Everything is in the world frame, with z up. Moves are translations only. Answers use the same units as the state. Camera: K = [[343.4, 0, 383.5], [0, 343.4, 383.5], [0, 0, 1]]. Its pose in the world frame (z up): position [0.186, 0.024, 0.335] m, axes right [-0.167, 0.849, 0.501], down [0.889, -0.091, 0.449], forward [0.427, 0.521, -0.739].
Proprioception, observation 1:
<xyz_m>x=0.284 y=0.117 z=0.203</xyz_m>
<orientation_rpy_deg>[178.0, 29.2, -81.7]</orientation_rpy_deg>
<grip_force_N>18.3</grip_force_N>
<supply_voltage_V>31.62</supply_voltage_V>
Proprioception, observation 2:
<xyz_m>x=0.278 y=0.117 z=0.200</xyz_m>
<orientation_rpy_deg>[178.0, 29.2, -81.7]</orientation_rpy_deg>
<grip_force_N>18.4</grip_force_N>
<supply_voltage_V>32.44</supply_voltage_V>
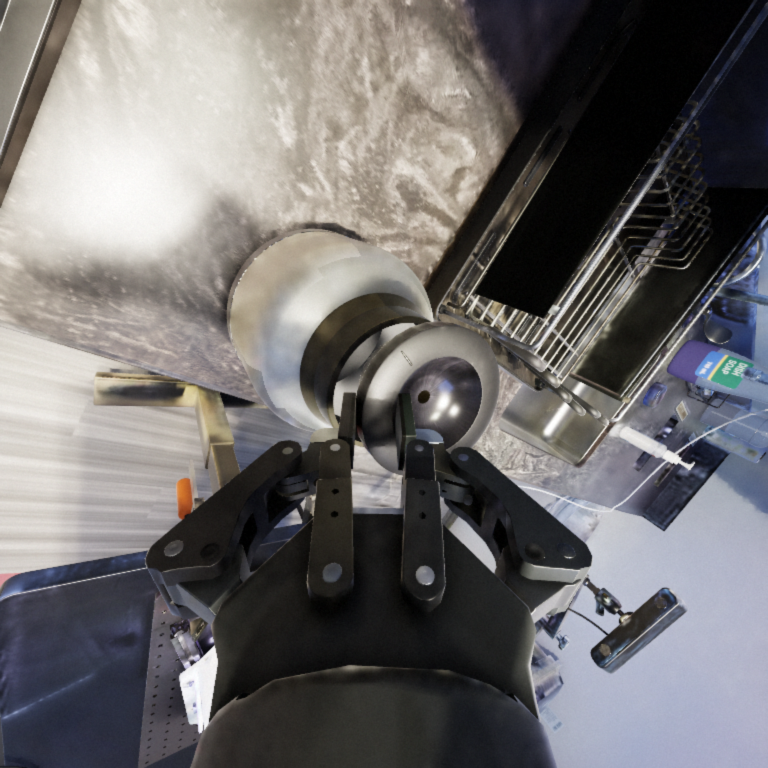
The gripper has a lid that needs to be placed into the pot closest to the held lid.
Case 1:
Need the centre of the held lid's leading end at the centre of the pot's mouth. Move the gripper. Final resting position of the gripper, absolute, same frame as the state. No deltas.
x=0.286 y=0.118 z=0.192
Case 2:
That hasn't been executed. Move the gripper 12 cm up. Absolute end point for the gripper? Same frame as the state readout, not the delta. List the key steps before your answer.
Now at x=0.278 y=0.117 z=0.200
Move by x=0.000 y=0.000 z=0.120
x: 0.278 + 0.000 = 0.278
y: 0.117 + 0.000 = 0.117
z: 0.200 + 0.120 = 0.320
So: x=0.278 y=0.117 z=0.320
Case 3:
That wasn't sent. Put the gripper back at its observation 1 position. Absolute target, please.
x=0.284 y=0.117 z=0.203
